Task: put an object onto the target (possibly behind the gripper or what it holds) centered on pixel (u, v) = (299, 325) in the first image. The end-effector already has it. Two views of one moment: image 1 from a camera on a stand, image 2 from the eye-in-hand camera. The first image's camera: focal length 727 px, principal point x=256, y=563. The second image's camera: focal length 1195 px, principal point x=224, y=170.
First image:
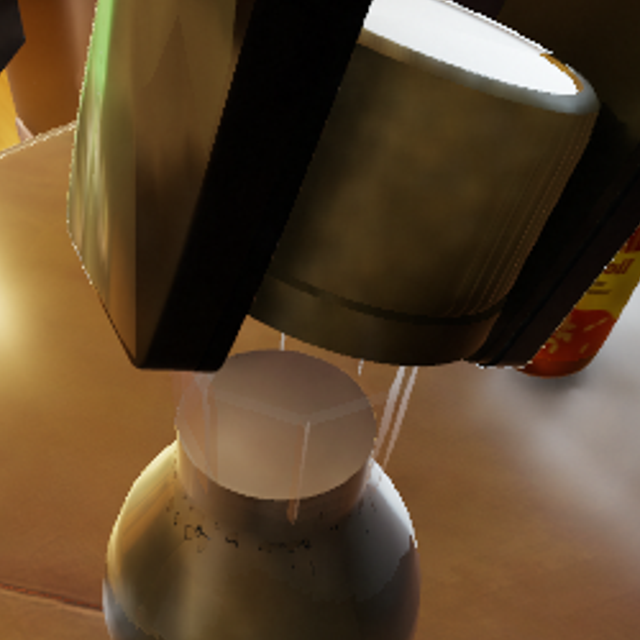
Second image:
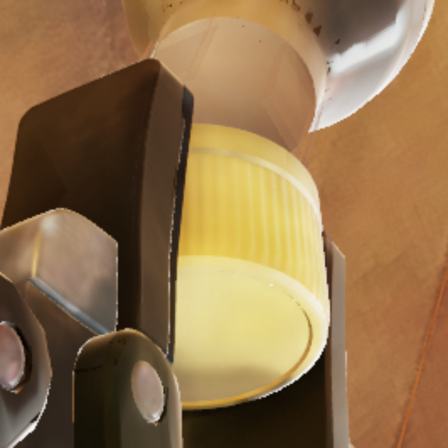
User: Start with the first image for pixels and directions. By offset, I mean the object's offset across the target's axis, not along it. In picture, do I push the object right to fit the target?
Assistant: No

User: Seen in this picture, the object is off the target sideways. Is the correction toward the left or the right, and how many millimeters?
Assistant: Toward the left, 2.3 mm

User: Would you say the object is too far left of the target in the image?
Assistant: No

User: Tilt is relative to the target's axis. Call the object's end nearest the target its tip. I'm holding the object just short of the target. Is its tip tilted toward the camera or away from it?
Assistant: Toward the camera.

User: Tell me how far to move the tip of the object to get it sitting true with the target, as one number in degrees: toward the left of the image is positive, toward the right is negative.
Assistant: -12.7°

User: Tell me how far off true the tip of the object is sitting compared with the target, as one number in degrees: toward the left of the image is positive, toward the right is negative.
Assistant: 12.7°

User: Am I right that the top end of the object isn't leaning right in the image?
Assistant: No
